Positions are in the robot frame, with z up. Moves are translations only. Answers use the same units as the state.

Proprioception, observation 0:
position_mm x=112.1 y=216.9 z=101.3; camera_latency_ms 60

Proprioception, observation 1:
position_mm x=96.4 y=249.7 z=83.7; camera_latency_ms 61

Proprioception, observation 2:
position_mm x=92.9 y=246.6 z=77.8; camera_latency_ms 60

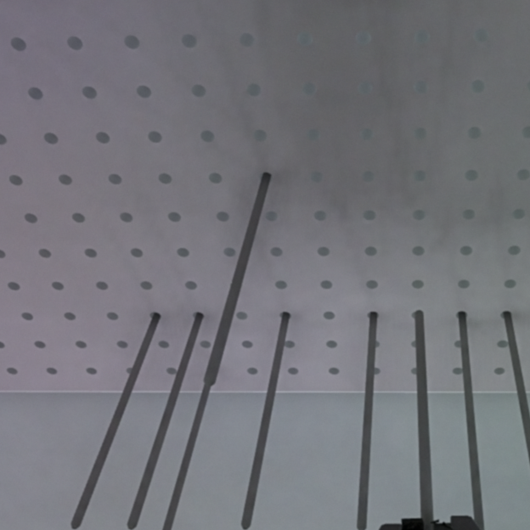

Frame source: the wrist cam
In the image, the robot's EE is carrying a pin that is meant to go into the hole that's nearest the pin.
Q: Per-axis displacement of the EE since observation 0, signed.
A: x=-19.2 y=29.7 z=-23.5
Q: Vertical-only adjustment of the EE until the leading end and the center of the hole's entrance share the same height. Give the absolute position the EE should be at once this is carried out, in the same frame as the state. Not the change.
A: x=92.9 y=246.6 z=61.6
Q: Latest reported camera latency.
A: 60 ms
